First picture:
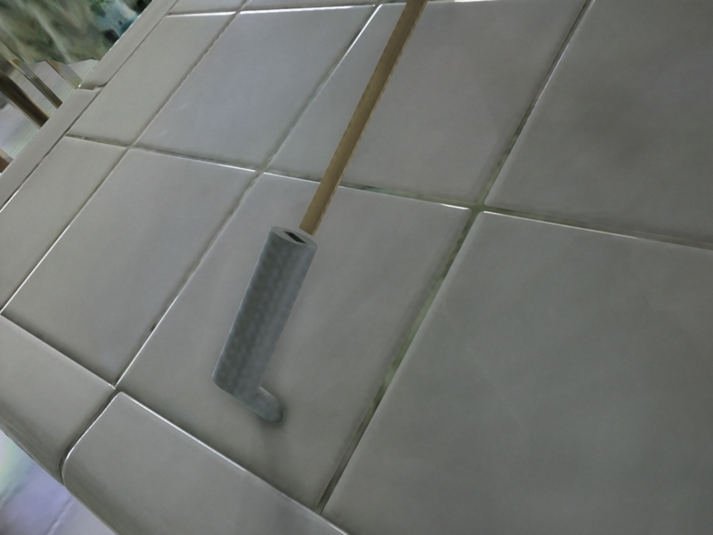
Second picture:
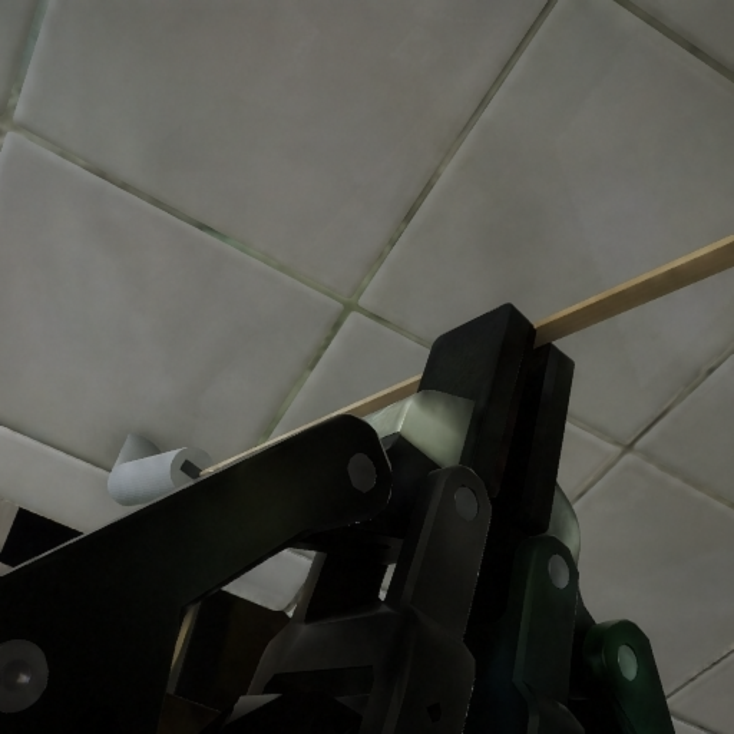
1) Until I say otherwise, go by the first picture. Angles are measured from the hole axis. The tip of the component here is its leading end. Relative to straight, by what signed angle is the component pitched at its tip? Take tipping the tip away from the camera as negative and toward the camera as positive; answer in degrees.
+6°
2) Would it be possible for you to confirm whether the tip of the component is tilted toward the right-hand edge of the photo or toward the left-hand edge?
It is tilted toward the left-hand edge.
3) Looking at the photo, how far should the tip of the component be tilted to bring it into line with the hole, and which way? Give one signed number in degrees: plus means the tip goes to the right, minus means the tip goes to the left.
3°
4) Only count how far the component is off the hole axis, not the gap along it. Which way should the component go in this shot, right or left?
It should go left.
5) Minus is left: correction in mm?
-2.6 mm
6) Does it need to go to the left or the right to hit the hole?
left
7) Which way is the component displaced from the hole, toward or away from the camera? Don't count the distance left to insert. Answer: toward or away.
toward
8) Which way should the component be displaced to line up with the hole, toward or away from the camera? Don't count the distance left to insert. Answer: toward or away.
away
